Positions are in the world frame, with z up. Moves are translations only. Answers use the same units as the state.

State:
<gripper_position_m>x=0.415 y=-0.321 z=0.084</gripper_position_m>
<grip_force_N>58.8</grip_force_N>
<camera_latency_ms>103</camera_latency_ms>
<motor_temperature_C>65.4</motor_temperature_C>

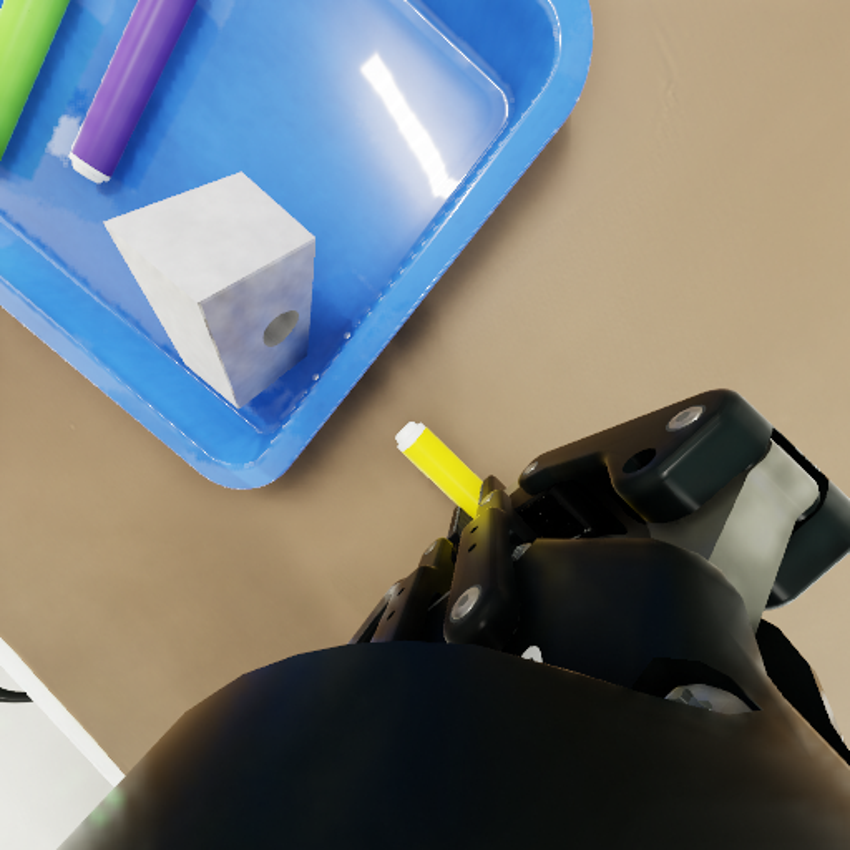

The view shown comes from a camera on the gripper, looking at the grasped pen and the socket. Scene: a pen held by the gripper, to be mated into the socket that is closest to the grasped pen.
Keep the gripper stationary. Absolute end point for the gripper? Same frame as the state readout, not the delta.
x=0.415 y=-0.321 z=0.084
